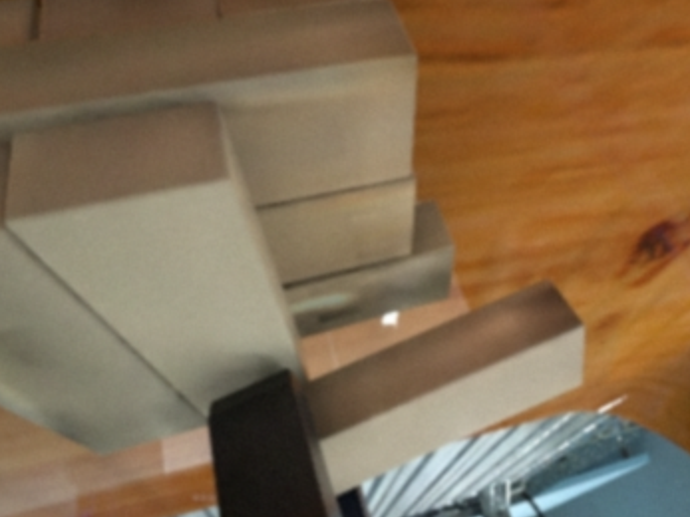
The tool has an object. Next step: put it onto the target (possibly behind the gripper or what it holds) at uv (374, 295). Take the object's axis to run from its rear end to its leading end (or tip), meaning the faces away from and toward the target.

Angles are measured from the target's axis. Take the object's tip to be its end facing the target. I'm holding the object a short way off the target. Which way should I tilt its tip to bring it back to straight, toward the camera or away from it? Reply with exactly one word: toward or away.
toward

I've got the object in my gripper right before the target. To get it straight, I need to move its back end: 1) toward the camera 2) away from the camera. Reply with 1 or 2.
2

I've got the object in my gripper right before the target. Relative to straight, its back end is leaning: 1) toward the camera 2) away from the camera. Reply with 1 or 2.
1

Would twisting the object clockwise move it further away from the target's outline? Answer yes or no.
No

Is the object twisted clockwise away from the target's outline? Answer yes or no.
No

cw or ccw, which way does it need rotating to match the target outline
cw

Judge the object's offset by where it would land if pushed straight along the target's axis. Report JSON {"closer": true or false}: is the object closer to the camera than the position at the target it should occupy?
{"closer": false}

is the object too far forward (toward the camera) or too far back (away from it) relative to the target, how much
too far back, 4.1 mm

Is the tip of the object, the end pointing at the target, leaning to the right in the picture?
No
